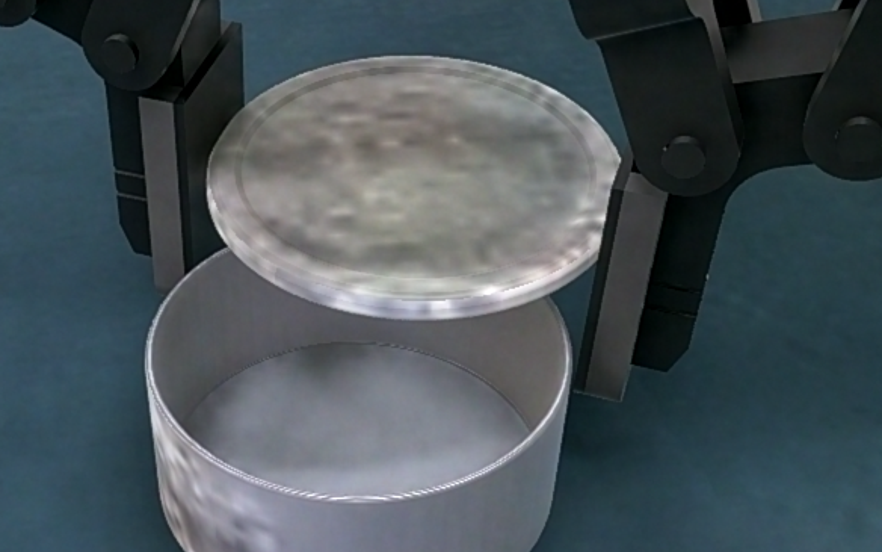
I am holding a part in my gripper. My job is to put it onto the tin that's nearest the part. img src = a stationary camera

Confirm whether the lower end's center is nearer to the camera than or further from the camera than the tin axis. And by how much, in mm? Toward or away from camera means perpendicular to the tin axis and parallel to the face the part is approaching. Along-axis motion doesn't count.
Further, 25.2 mm
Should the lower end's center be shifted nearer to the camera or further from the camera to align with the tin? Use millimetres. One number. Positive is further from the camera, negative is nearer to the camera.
-25.2
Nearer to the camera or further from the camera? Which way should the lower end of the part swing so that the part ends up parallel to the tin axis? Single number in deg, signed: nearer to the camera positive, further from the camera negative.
+1
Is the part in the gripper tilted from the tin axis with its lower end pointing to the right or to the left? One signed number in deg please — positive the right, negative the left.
-1
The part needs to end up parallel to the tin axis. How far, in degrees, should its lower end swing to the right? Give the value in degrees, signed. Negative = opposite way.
+1
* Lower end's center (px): (412, 184)
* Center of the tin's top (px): (356, 344)
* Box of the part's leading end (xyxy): [207, 72, 622, 320]
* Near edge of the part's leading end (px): (410, 321)
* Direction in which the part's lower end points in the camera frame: [0.05, 0.69, 0.72]
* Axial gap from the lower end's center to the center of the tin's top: 8.0 mm
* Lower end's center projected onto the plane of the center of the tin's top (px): (410, 230)
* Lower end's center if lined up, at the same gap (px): (356, 298)
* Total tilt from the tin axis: 1°
